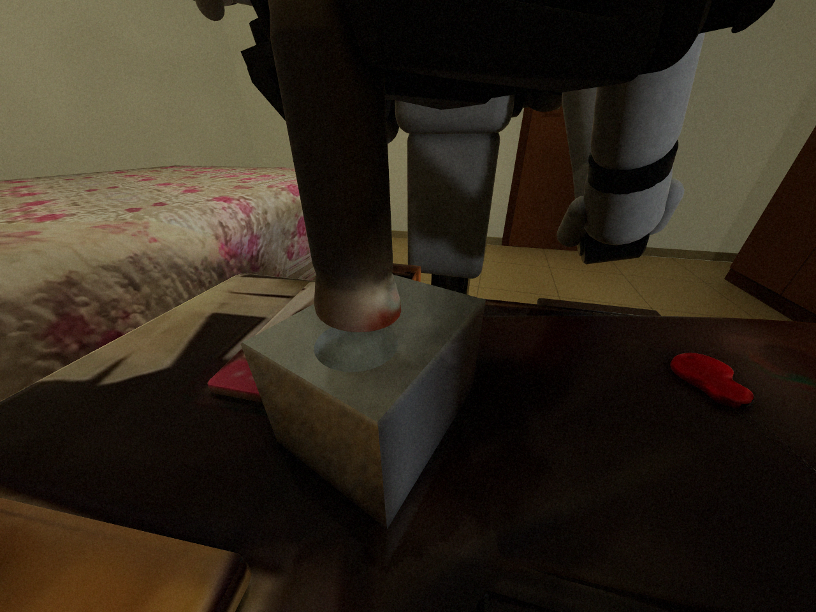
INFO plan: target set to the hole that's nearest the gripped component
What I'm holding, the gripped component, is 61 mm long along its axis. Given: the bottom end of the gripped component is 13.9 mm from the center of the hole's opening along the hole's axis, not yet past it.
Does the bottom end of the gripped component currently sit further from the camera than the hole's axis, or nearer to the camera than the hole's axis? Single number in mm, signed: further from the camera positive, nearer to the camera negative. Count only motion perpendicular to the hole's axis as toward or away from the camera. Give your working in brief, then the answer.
Bottom at [360, 310], hole at [356, 343]
Gap along the axis ≈ 13.9 mm
Pushed straight in, it lands at [364, 354]
Its miss has a component of 12.3 px nearer to the camera
Scale that way ≈ 2.26 px/mm
Offset = 12.3 / 2.26 = 5.4 mm
So: -5.4

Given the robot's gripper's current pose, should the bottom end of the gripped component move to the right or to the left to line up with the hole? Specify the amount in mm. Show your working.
Bottom at [360, 310], hole at [356, 343]
Gap along the axis ≈ 13.9 mm
Pushed straight in, it lands at [364, 354]
Its miss has a component of 6.8 px to the right
Scale that way ≈ 3.69 px/mm
Offset = 6.8 / 3.69 = 1.8 mm
So: Left, 1.8 mm

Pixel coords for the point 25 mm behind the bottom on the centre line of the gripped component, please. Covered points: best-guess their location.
[350, 203]
